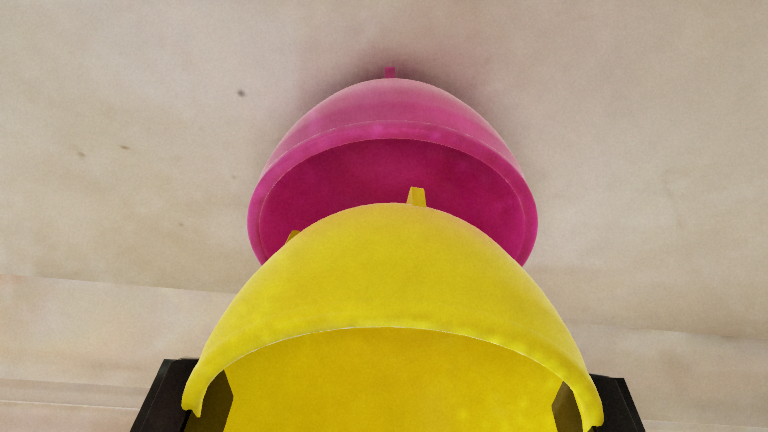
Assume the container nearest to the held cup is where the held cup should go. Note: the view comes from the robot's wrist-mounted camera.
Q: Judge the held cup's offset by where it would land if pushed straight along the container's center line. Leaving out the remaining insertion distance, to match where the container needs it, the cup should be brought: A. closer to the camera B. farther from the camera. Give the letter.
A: A
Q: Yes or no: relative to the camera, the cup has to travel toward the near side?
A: Yes
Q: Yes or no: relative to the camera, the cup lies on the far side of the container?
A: Yes
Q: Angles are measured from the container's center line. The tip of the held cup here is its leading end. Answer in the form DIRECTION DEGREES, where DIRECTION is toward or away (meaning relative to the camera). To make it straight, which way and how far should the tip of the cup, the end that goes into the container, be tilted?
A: toward 7
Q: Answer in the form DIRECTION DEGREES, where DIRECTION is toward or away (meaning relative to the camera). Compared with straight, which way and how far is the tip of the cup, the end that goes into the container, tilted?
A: away 7
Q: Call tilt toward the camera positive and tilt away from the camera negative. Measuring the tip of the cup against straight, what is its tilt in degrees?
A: -7°
